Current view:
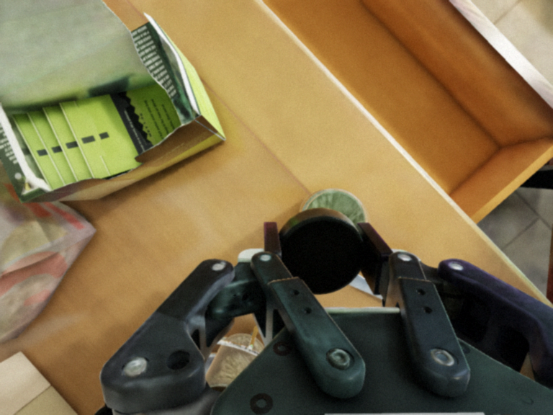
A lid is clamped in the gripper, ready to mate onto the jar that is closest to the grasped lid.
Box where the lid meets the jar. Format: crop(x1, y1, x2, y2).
crop(240, 120, 430, 310)
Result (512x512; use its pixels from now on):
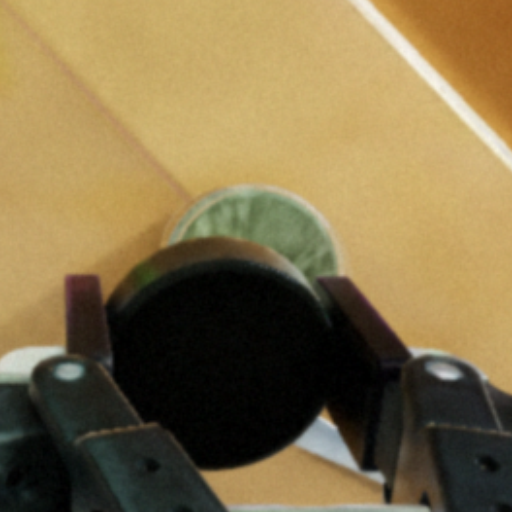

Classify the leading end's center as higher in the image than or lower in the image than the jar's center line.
lower

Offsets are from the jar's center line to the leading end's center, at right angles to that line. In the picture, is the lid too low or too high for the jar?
It's too low in the picture.

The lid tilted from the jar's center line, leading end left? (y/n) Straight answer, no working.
yes

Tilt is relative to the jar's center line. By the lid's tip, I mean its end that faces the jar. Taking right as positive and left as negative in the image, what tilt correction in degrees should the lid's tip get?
6°

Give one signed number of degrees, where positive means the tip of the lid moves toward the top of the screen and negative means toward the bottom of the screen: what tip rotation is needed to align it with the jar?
-19

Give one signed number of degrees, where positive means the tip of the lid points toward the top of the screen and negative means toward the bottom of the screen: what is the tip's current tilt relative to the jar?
19

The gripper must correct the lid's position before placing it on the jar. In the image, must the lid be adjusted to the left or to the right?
To the right
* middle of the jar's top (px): (254, 275)
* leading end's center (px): (209, 341)
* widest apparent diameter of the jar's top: 161 px
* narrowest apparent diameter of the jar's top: 156 px
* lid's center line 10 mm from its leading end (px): (217, 366)
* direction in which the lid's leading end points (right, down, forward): [-0.04, -0.36, 0.93]
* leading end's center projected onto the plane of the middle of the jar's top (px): (201, 320)
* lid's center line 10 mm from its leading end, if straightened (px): (212, 349)
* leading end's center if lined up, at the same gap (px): (272, 288)
